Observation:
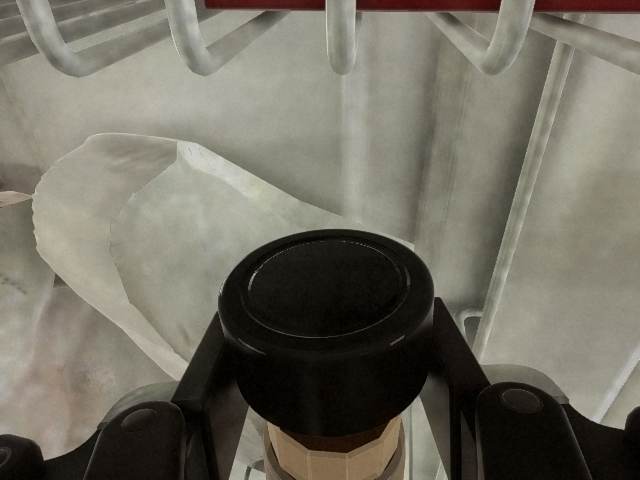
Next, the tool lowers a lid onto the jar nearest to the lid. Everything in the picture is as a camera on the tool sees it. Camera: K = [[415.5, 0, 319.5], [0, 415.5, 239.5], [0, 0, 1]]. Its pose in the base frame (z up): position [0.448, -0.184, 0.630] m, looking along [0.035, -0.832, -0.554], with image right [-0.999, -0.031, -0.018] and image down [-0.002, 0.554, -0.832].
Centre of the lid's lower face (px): [331, 350]
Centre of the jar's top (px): [333, 391]
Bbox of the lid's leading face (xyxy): [235, 292, 430, 437]
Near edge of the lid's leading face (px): [330, 438]
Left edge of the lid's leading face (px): [236, 354]
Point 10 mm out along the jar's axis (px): [333, 367]
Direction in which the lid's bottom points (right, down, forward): [0.08, 0.86, 0.50]
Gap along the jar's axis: 24.6 mm
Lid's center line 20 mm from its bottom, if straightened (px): [330, 282]
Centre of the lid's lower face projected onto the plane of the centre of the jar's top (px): [331, 414]

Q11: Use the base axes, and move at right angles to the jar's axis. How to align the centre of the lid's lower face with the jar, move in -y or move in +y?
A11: -y

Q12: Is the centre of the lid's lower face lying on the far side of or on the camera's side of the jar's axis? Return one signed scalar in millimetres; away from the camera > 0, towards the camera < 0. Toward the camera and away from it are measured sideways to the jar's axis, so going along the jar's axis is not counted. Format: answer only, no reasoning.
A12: -7.2

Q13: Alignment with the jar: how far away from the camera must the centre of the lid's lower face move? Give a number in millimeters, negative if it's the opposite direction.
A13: +7.2

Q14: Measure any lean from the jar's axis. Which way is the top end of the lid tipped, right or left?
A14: It's tipped left.

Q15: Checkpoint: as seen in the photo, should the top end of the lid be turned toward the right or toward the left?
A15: right

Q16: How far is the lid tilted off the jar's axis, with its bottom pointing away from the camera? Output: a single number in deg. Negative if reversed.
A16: -3

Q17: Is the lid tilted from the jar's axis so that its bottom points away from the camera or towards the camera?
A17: Towards

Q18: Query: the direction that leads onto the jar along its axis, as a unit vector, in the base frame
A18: [0.00, 0.00, -1.00]

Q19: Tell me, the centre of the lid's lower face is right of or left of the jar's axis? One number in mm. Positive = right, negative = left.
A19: -0.6

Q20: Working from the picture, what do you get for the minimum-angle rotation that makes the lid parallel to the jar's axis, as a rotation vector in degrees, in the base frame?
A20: [-3, -4, 0]
